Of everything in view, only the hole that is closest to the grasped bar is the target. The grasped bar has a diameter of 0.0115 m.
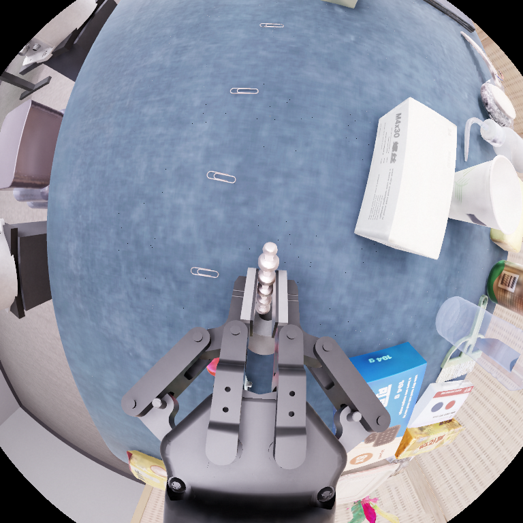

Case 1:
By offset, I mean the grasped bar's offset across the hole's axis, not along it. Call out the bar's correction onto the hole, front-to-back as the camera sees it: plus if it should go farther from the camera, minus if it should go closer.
-1.6 mm
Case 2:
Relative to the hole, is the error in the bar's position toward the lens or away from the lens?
Away from the lens
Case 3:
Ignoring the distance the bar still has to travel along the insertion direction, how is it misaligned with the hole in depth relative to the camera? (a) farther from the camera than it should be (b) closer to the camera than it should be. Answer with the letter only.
a
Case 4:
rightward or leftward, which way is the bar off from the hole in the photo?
leftward
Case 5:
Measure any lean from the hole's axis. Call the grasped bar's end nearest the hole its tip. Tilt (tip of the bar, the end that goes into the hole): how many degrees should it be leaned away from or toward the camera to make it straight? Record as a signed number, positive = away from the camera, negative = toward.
-12°
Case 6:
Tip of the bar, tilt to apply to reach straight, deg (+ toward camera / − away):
12°
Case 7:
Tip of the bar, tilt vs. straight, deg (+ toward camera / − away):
-12°
